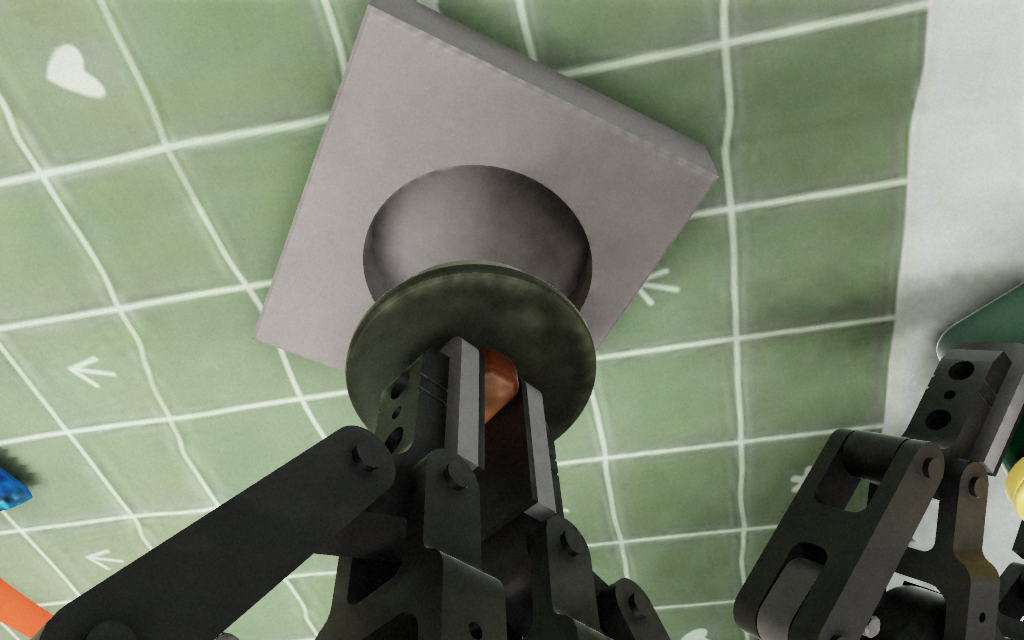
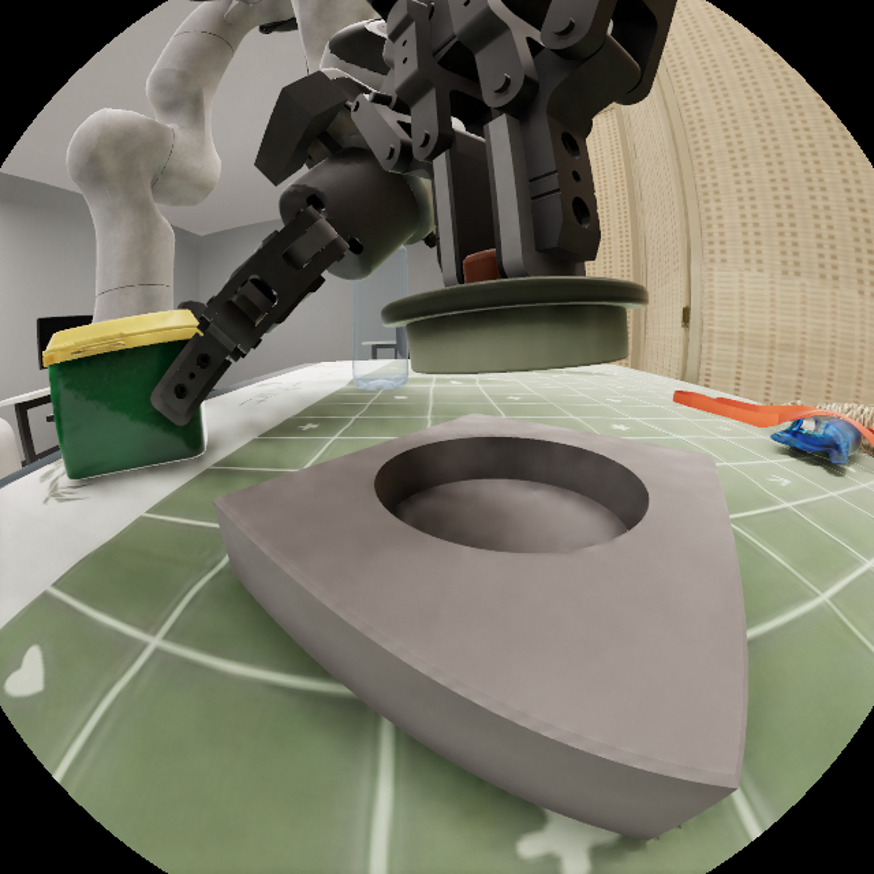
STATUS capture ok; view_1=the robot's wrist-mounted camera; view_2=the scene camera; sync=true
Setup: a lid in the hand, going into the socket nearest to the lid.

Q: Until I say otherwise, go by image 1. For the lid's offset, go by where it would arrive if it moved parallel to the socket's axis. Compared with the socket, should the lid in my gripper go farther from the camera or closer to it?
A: It should go closer to the camera.

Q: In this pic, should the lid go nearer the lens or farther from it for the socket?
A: Nearer

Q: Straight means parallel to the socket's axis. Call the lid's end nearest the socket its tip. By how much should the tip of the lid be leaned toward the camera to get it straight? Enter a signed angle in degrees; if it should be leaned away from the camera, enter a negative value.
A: 2°

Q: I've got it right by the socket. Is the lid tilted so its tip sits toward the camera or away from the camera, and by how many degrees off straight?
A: Tip away from the camera, 2°

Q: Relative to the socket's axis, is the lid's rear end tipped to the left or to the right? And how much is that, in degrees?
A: Right, 6°
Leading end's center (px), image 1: x=470, y=344
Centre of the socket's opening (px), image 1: x=477, y=271
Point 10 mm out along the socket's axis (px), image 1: x=475, y=291
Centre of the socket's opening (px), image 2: x=513, y=474
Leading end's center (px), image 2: x=519, y=358
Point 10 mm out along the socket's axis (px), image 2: x=516, y=432
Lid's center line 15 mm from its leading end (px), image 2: x=513, y=293
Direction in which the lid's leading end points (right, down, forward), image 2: [0.12, 0.95, 0.28]
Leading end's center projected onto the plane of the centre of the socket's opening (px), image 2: x=514, y=466
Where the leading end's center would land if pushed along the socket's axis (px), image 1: x=477, y=287
